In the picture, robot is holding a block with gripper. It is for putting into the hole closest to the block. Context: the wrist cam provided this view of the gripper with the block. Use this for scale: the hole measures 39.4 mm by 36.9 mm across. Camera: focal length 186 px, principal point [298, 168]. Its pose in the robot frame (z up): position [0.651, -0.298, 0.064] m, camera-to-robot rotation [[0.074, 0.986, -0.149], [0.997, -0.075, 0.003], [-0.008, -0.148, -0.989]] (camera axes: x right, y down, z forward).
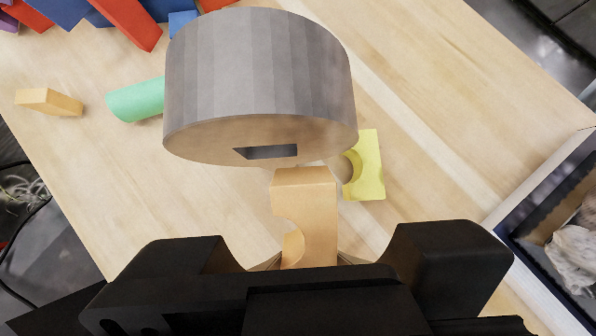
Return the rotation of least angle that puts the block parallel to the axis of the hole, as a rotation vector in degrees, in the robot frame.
[0, -27, 0]
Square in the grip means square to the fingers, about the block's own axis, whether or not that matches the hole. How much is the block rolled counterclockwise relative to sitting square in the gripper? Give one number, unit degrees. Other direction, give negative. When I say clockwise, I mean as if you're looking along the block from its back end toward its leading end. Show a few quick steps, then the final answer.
Across its leading end, its midline runs from [272, 175] to [332, 171]
Square in the fingers, that would run from [272, 175] to [332, 171]
So it's rolled about 0°
So: 0
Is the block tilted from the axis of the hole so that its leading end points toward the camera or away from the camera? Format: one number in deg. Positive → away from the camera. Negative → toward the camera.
-27
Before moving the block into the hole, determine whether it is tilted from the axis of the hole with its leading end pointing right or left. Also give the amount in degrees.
2° left
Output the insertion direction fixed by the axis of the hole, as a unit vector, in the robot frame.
[-1.00, 0.00, 0.00]
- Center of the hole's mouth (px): [269, 152]
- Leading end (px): [302, 173]
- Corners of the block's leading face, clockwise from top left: [275, 166], [327, 163], [337, 182], [268, 187]
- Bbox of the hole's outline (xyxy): [231, 143, 297, 159]
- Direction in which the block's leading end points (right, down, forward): [-0.07, -0.94, -0.32]
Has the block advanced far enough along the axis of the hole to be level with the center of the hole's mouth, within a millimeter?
No
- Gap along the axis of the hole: 17.1 mm
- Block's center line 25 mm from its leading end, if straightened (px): [305, 213]
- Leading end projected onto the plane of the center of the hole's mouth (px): [300, 147]
